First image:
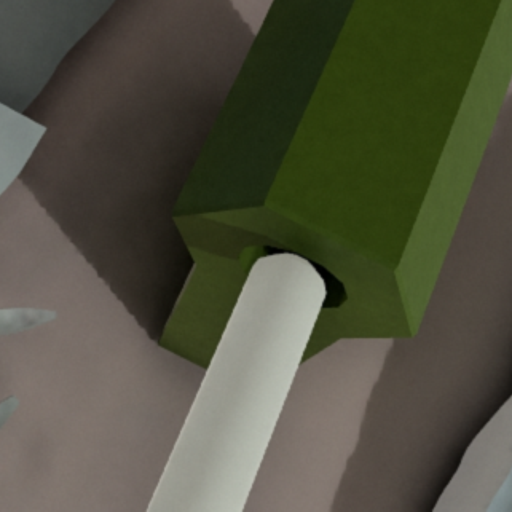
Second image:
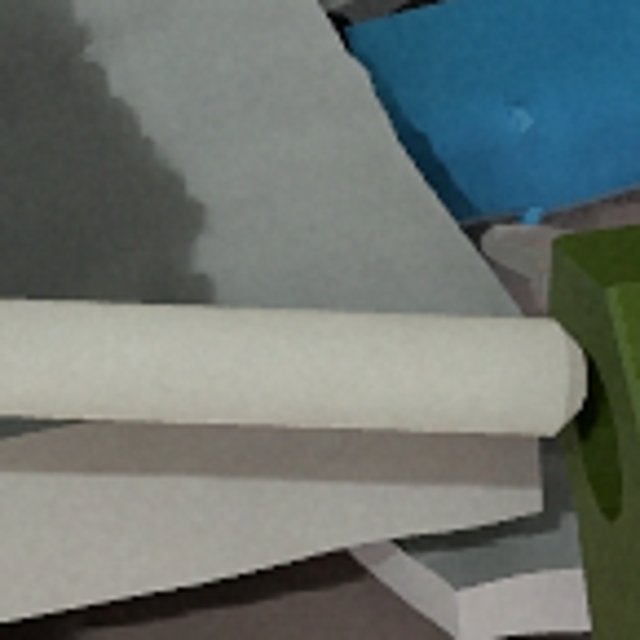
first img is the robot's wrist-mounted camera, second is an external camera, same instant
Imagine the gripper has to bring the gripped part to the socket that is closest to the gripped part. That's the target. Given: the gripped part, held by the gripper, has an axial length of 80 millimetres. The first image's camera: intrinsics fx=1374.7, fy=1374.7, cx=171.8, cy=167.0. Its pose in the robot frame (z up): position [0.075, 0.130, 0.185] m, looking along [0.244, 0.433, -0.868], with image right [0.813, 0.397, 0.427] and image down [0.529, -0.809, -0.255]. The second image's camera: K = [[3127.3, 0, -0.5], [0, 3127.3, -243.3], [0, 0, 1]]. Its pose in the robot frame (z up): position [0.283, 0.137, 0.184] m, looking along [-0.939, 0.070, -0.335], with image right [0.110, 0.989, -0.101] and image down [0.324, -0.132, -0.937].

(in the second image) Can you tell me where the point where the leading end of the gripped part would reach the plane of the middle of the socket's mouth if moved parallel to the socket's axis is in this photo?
(587, 376)
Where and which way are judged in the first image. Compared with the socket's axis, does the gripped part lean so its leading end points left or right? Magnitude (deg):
1 deg left
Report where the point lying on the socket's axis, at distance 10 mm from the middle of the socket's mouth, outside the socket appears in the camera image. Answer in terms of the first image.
(252, 372)
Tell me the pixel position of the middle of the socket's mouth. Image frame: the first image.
(292, 277)
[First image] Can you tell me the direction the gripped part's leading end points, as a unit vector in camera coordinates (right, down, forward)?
[0.37, -0.72, 0.59]
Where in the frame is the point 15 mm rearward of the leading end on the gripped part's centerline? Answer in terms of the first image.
(237, 405)
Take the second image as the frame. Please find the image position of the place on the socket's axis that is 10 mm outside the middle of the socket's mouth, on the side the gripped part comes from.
(437, 458)
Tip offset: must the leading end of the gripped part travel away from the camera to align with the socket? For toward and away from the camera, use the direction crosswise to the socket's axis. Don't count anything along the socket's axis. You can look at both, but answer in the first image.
yes
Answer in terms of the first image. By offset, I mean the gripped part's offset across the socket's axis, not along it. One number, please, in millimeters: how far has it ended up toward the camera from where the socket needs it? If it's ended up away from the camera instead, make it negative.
+3.5 mm
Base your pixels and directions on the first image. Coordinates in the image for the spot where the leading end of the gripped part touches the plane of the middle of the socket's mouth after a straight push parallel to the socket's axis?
(296, 262)
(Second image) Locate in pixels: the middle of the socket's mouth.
(596, 434)
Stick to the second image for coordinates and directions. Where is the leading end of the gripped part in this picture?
(577, 378)
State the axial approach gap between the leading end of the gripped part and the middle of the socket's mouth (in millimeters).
0.6
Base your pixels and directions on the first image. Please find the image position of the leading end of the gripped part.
(294, 267)
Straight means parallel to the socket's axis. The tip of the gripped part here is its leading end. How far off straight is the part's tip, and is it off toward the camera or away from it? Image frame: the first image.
10°, away from the camera
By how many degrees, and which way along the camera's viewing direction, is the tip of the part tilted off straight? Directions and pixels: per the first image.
10° away from the camera
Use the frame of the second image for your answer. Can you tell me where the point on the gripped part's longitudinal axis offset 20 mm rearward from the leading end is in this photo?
(256, 366)
